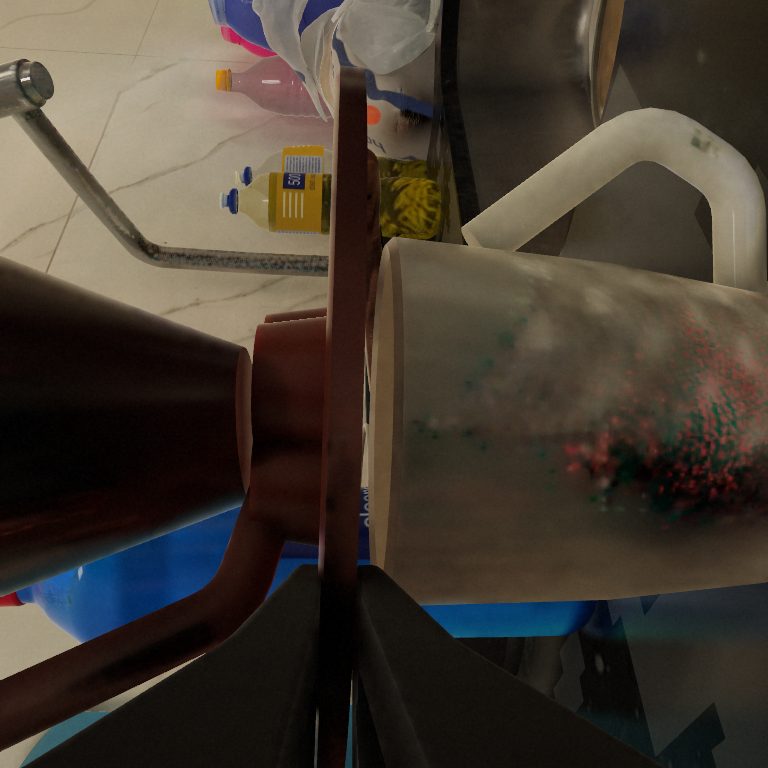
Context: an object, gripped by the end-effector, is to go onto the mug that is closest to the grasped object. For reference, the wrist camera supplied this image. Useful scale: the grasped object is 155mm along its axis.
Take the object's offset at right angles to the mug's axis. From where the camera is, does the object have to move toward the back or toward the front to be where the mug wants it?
back
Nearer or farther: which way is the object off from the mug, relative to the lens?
Nearer
